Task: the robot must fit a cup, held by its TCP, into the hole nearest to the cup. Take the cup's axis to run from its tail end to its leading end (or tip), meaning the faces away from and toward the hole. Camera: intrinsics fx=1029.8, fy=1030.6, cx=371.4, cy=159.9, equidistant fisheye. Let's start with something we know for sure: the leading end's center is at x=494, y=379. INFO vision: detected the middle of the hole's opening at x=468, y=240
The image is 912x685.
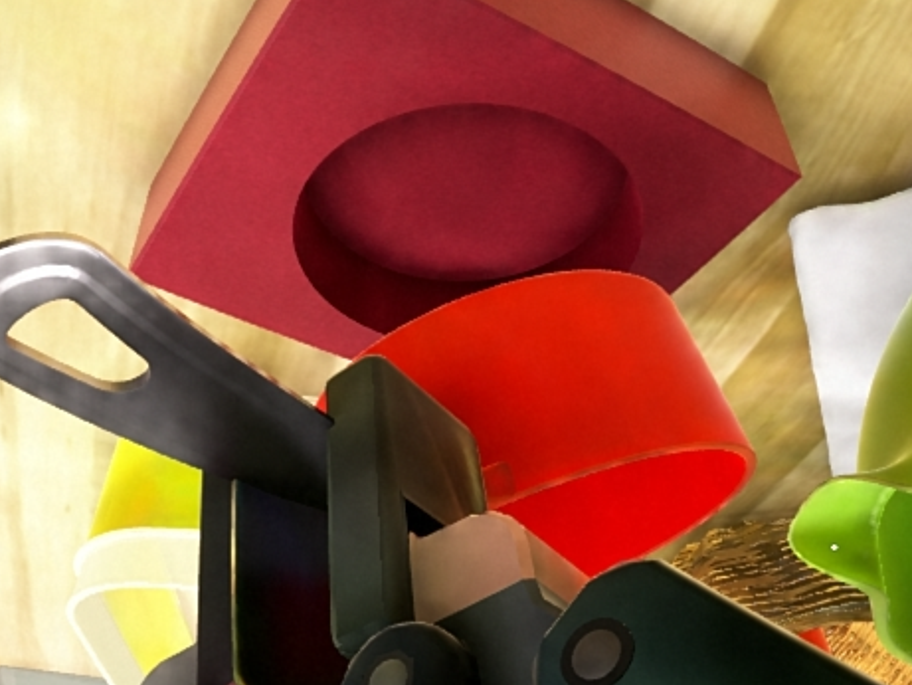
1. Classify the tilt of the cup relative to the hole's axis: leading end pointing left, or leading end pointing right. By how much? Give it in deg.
16.1° left

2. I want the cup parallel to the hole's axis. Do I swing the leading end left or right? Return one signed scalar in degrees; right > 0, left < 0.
16.1

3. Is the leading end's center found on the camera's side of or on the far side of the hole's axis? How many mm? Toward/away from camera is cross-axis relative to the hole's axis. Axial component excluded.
1.2 mm to the camera's side

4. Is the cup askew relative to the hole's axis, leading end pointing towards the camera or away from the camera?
towards

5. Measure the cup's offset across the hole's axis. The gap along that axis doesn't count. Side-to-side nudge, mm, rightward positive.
-3.9 mm

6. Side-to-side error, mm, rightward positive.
3.9 mm

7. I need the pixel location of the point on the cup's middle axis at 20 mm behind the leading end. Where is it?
x=530, y=475

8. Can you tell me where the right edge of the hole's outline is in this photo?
x=642, y=230

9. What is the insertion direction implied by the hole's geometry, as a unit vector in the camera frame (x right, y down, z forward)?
[0.04, -0.67, 0.74]

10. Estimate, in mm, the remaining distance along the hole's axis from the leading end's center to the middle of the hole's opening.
36.3 mm

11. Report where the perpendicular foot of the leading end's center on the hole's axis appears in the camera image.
x=473, y=383

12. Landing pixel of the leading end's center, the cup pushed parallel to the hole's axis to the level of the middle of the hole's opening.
x=486, y=235

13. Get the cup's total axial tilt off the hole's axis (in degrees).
19.1
